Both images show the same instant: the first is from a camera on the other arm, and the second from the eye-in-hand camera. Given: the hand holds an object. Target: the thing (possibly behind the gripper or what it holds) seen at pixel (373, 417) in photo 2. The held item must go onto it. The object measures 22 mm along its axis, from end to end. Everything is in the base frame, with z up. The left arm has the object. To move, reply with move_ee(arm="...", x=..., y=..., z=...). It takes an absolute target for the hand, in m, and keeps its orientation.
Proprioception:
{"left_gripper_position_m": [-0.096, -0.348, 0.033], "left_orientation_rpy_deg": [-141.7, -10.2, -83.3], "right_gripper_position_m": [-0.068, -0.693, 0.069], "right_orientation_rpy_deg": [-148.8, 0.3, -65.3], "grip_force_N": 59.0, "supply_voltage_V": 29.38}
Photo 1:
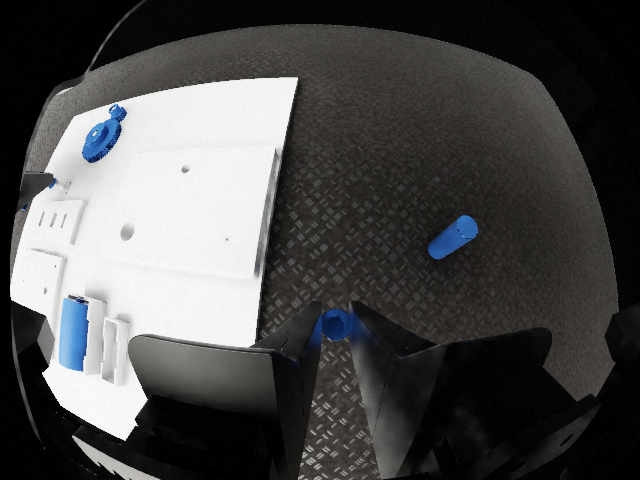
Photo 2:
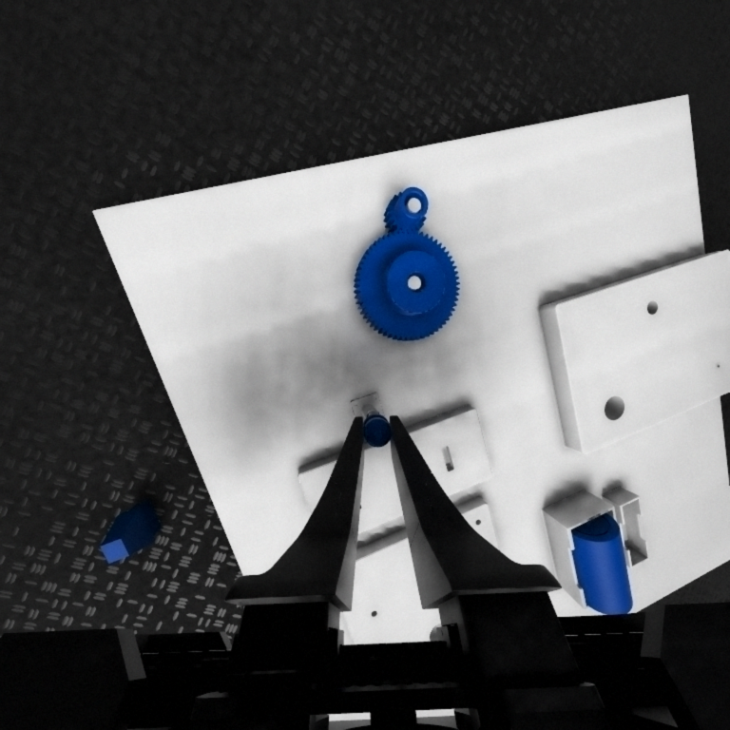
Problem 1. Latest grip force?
59.0 N

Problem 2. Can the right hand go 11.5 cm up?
move_ee(arm="right", x=-0.068, y=-0.693, z=0.184)
